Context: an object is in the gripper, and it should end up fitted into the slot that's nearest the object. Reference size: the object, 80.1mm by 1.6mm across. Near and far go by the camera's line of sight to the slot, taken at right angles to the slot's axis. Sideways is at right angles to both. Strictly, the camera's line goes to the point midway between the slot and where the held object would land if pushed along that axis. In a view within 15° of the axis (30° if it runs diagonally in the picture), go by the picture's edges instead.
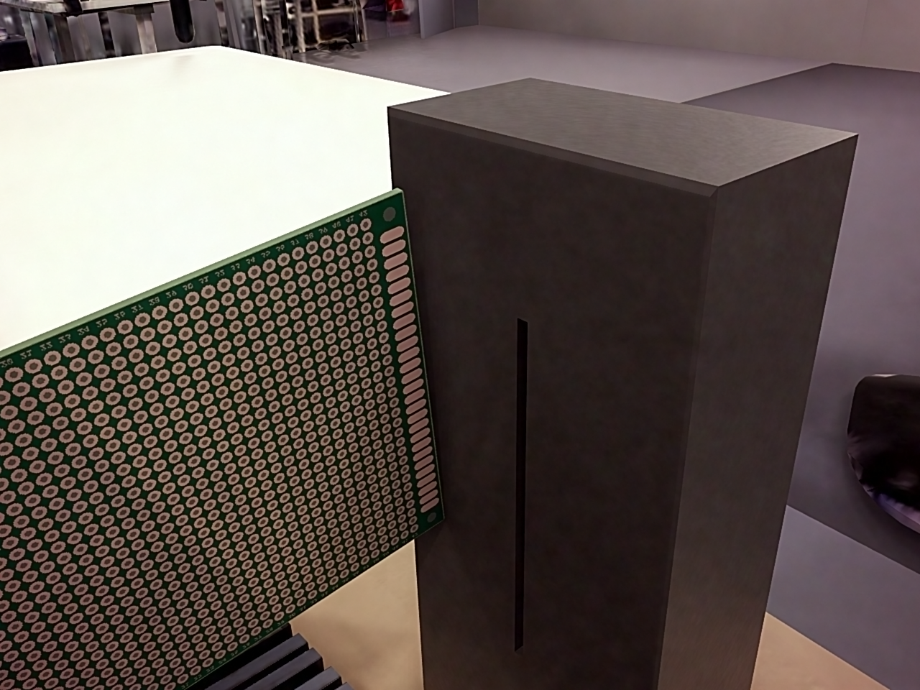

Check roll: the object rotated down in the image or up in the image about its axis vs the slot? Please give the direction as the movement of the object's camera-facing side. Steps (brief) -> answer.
Across its leading end, its midline runs from (400, 189) to (442, 516)
Matched to the slot, that would run from (389, 183) to (452, 525)
So it's rolled about 5° down in the image
Answer: down
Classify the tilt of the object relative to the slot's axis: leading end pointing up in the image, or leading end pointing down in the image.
up
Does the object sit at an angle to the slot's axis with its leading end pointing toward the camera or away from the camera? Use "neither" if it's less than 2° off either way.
toward
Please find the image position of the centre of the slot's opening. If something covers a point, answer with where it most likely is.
(520, 506)
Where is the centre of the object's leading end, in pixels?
(424, 376)
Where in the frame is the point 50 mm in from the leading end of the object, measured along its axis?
(184, 508)
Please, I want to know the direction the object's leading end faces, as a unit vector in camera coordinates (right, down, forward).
[0.78, -0.42, 0.47]
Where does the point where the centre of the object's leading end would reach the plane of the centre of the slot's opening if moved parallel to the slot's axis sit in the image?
(449, 366)
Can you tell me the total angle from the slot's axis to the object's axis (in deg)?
8°
